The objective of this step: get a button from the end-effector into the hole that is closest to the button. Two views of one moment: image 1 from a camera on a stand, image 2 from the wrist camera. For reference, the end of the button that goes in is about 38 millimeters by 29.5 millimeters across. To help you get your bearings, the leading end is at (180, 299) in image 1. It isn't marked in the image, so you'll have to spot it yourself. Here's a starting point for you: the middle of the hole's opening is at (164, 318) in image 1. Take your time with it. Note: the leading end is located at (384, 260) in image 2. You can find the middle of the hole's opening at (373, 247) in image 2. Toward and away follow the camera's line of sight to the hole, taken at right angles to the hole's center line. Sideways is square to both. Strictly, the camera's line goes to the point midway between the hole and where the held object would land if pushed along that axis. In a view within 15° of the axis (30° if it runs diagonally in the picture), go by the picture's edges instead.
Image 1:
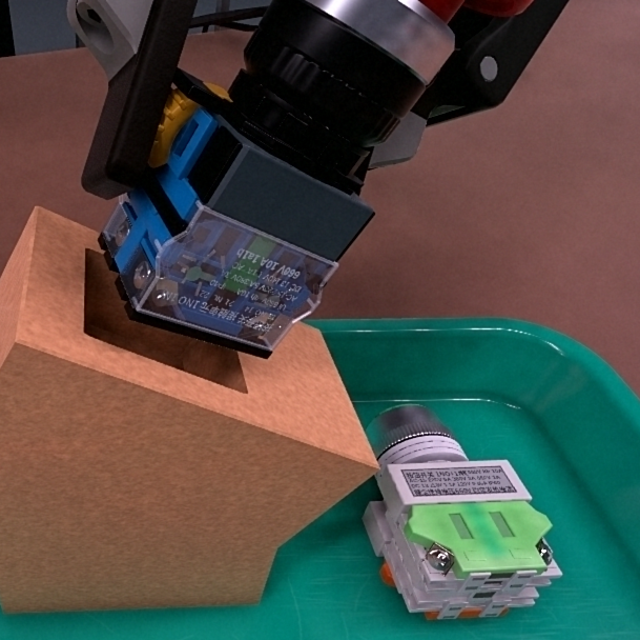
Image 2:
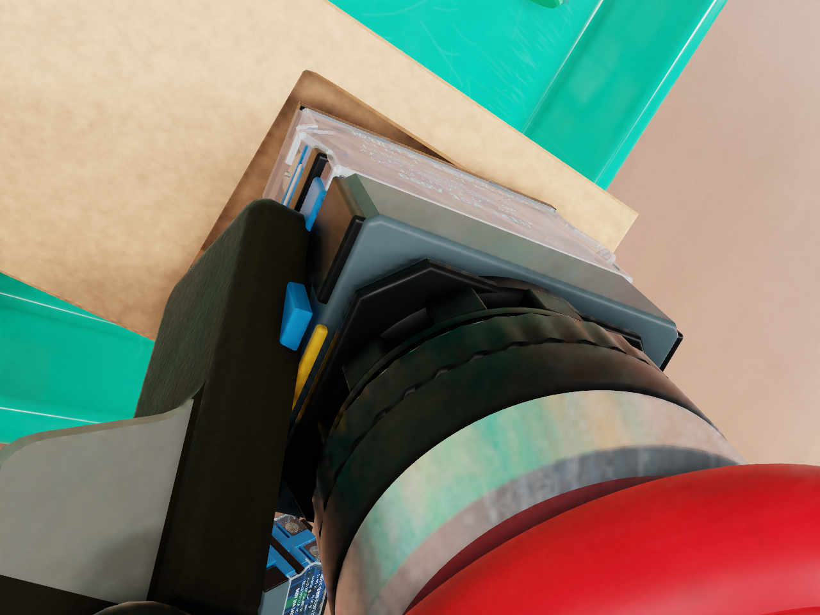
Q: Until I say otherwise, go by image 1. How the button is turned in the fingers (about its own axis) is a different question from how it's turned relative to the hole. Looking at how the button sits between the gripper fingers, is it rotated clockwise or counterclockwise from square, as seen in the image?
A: Counterclockwise

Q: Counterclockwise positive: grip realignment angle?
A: -8°

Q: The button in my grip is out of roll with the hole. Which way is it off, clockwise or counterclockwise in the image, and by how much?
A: Counterclockwise, by 10°.

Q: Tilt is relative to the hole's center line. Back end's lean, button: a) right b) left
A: b

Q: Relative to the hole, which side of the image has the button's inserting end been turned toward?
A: Right

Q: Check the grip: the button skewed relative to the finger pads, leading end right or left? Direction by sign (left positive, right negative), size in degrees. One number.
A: +3

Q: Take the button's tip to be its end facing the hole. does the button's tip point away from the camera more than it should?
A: no

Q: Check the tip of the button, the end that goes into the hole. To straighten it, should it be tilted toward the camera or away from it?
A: Away from it

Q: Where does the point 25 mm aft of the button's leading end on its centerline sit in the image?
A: (245, 199)

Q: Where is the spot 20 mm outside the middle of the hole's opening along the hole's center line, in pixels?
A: (215, 249)

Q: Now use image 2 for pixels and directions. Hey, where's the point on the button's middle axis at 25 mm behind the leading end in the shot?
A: (433, 354)

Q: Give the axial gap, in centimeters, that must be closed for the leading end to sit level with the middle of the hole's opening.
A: 0.62 cm

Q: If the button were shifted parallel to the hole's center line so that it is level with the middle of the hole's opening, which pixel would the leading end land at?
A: (371, 246)

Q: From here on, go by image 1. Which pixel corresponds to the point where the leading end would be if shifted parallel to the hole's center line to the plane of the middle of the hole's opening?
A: (165, 319)
